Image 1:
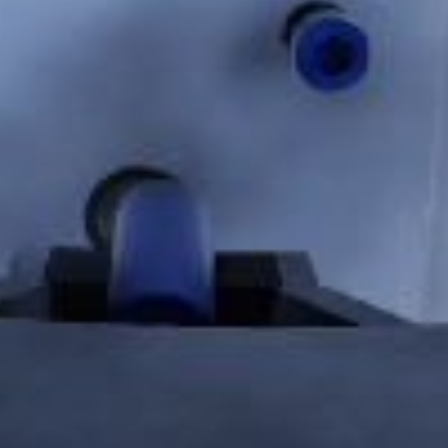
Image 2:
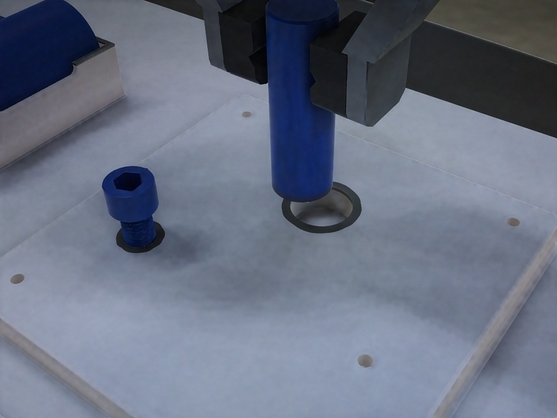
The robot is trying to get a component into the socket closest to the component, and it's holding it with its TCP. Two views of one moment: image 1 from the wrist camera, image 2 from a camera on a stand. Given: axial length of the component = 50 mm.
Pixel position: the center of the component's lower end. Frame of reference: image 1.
(161, 218)
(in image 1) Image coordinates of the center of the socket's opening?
(141, 220)
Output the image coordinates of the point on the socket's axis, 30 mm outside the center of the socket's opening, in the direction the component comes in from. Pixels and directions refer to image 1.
(139, 286)
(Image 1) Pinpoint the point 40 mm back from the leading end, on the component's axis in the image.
(160, 313)
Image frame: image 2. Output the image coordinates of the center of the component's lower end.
(302, 183)
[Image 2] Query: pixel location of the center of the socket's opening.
(321, 205)
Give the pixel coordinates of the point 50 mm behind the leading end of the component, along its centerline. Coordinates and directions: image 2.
(301, 5)
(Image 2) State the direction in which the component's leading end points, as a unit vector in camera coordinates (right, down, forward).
[0.02, 0.75, 0.66]
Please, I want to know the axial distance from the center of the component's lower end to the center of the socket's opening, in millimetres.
8 mm
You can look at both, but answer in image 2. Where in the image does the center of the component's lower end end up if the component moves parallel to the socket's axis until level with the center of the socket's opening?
(302, 207)
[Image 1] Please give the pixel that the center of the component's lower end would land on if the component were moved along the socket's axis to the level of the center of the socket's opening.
(161, 202)
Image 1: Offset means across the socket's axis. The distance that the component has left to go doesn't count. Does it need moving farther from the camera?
Yes.
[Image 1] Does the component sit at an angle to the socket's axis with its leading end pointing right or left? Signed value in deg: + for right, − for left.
0
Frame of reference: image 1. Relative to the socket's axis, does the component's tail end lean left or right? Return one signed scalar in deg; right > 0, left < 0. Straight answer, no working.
0
